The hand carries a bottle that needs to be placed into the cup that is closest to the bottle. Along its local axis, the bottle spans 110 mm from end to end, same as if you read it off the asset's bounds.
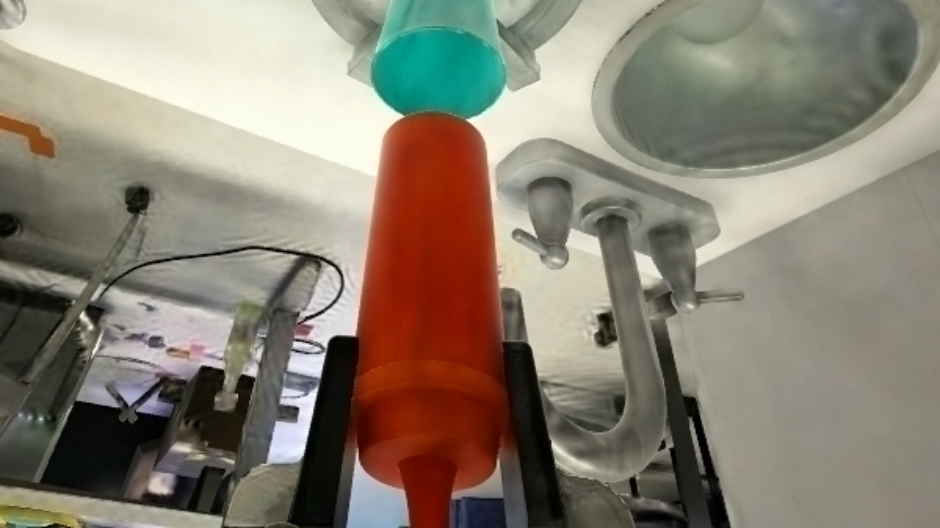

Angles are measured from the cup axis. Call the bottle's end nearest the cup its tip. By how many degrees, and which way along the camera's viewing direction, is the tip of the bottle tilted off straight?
7° away from the camera
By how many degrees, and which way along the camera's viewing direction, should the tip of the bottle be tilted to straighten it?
7° toward the camera
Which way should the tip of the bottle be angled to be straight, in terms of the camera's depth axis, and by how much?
Toward the camera, 7°
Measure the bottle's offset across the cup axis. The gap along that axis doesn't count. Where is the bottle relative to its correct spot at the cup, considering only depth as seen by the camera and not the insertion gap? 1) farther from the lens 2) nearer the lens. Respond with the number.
1
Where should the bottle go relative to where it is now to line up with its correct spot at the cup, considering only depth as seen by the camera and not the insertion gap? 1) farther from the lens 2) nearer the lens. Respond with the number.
2
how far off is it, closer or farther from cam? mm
farther, 6.0 mm
